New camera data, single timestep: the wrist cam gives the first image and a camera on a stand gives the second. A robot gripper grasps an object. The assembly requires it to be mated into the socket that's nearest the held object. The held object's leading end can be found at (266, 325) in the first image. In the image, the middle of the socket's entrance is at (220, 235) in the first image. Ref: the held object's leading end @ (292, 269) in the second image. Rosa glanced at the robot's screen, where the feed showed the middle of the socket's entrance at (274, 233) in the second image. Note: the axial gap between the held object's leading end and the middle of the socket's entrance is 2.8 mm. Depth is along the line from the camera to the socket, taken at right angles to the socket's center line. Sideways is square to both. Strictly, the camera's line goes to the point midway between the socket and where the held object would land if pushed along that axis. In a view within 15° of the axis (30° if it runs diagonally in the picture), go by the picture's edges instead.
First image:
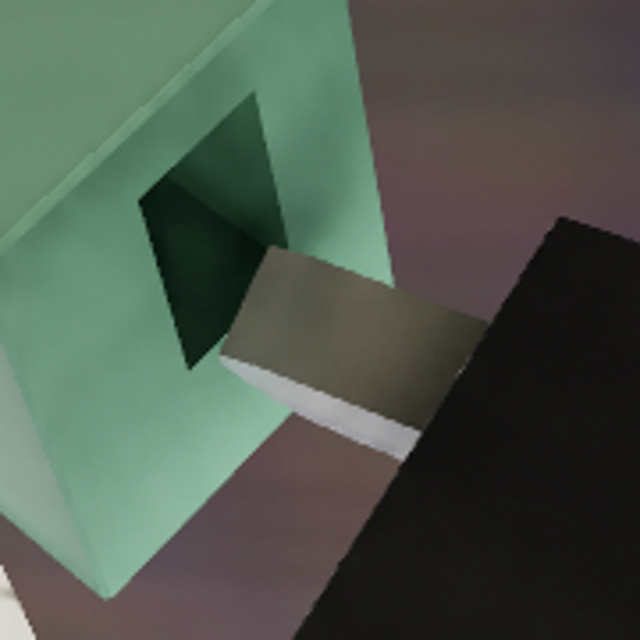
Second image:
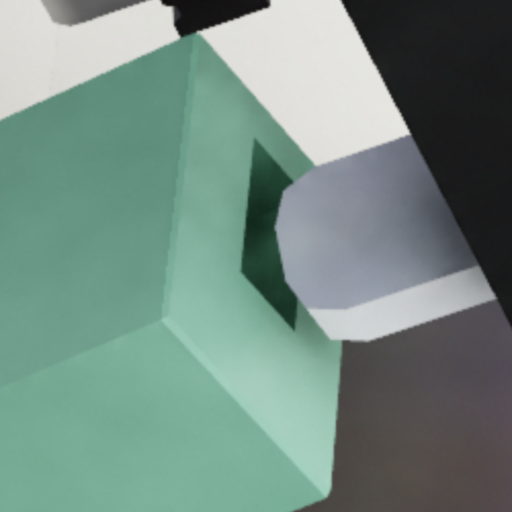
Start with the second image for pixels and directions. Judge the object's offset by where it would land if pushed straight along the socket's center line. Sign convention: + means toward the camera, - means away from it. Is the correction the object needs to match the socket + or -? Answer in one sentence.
The correction is -.

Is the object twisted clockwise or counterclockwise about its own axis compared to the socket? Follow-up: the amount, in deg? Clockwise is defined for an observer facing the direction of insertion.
counterclockwise, 19 deg

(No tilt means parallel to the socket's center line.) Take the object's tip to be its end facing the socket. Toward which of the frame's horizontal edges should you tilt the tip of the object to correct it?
Toward the bottom edge

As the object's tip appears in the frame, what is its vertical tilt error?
Tip tilted up

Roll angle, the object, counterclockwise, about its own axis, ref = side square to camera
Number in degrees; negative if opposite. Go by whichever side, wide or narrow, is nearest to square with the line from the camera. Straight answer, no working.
-31

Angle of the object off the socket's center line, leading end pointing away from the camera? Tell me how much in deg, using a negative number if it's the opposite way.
-13

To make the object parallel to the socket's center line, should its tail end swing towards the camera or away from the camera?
towards
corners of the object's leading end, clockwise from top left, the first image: (248, 237), (330, 306), (283, 408), (197, 345)
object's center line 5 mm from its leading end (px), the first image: (337, 353)
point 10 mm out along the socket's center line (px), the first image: (349, 329)
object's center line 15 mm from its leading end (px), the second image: (440, 220)
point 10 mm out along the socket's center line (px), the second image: (361, 196)
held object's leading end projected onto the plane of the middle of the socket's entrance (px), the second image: (267, 280)
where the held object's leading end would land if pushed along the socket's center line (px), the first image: (231, 299)

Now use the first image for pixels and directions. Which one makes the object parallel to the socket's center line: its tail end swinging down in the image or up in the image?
down

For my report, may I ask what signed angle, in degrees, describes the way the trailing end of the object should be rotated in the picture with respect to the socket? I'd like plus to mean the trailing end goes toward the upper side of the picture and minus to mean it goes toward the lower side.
-13°
